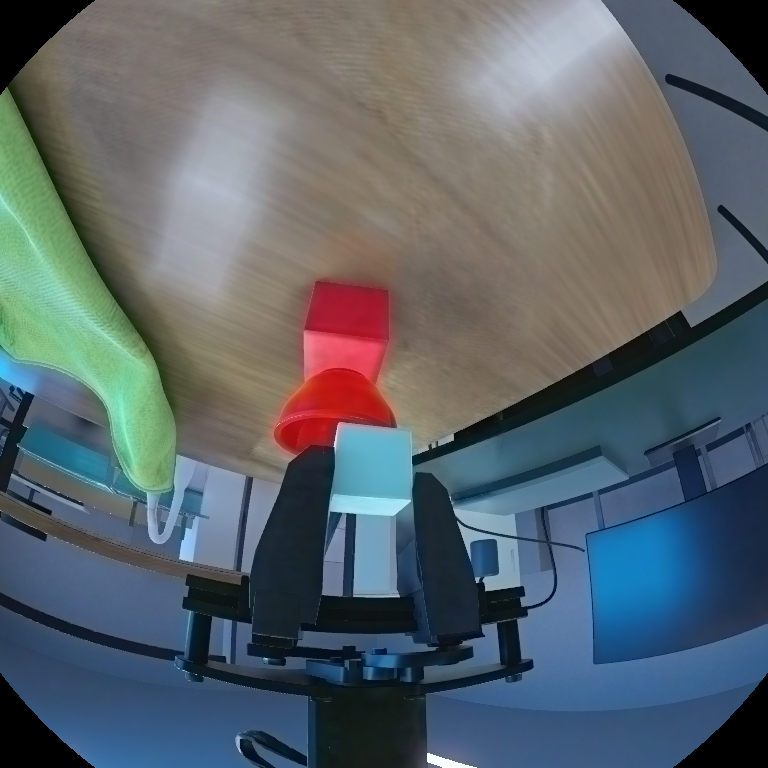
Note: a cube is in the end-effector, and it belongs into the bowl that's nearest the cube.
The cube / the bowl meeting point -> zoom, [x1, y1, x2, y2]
[260, 300, 550, 590]
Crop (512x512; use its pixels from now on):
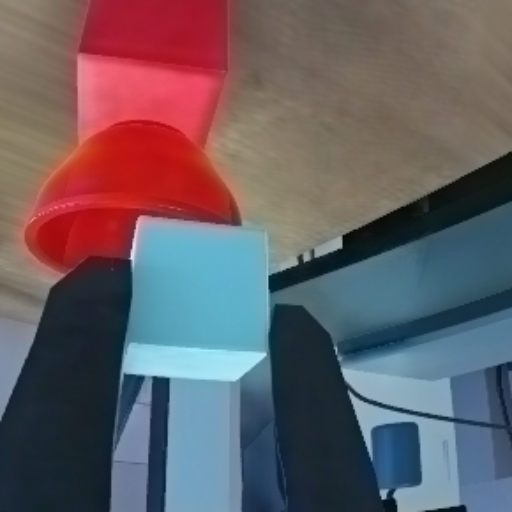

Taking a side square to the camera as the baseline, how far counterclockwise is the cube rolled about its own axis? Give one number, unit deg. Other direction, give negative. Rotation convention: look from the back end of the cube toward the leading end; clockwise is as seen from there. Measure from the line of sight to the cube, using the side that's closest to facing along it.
-9

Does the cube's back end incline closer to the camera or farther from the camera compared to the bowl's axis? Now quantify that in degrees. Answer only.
1° closer

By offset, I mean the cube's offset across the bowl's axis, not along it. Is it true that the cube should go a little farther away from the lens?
Yes

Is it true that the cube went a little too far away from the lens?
No

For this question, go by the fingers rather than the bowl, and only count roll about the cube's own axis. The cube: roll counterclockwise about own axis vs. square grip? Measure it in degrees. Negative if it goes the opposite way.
-2
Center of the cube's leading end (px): (192, 247)
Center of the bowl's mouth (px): (135, 254)
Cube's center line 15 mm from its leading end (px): (190, 322)
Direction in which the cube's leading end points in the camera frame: [0.01, -0.83, 0.56]
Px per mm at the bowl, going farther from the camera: 1.8
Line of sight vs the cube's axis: 65°
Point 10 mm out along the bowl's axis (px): (131, 300)
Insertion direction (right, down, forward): [0.01, -0.83, 0.55]
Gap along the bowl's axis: 2.2 mm
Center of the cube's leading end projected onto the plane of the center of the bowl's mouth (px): (193, 237)
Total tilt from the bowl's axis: 1°
